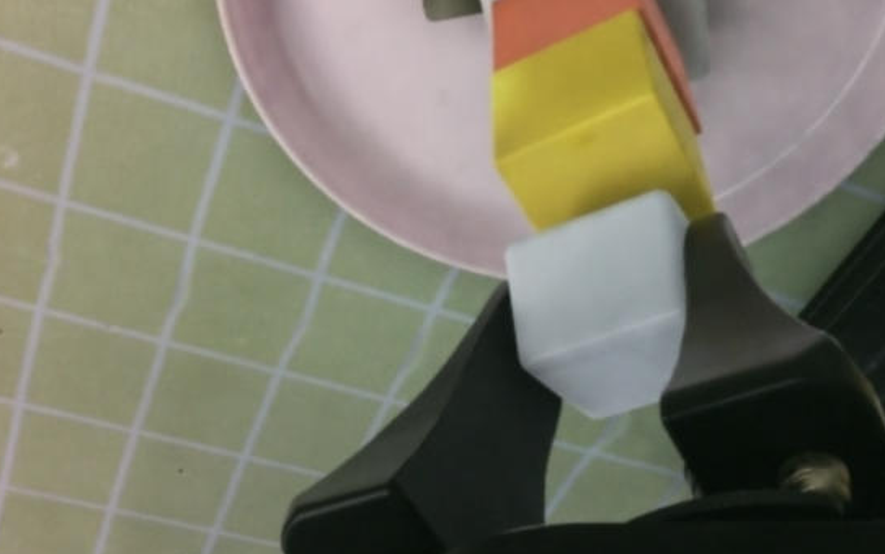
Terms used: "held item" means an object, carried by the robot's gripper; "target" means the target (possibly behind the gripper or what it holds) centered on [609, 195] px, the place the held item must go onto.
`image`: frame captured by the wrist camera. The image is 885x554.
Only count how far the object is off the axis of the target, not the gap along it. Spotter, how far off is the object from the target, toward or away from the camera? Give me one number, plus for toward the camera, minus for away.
-6.0 mm
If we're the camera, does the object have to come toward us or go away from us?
toward us
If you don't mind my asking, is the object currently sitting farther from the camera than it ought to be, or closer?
farther
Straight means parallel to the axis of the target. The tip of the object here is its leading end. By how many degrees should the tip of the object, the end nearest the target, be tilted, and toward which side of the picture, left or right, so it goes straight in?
2° to the right
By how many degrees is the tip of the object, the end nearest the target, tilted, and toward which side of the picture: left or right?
2° to the left
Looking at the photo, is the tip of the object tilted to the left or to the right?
To the left.
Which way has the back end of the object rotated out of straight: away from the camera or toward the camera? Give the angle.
Away from the camera, 22°
